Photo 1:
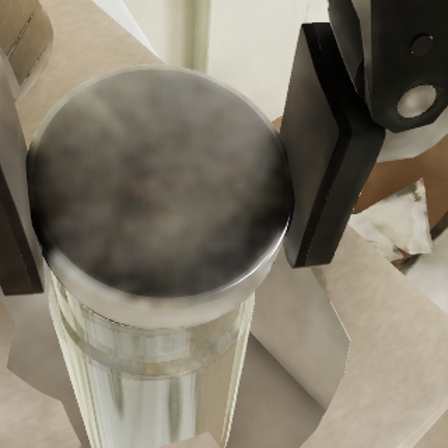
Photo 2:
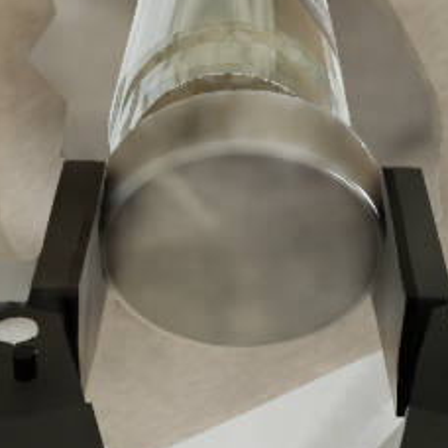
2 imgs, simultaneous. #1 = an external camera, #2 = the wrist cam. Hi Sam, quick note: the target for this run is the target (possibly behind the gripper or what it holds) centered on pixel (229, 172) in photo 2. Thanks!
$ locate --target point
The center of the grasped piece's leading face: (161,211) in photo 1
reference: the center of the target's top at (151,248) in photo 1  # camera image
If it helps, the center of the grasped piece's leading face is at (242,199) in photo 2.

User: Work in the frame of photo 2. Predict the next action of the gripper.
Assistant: Swing the grasped piece's rear end 15° closer to the camera, pivoting on its leading end. Shift the grasped piece 2 mm left. Then push it straight on.
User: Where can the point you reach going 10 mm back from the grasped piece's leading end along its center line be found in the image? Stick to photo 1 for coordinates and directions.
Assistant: (163,186)
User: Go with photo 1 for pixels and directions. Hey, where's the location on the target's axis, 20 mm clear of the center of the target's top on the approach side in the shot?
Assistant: (148,177)
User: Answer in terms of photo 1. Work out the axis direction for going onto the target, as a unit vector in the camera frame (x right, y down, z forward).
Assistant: [-0.10, 0.51, 0.86]
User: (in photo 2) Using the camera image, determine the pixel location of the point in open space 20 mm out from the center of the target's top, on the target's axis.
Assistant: (227,232)
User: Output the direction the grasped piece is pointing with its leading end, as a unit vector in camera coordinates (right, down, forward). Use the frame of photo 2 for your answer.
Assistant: [-0.01, -0.65, 0.76]
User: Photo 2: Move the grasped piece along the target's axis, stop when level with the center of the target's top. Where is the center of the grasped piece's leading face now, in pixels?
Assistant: (242,170)
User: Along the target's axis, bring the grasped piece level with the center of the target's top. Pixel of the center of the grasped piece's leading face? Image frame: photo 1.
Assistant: (162,245)
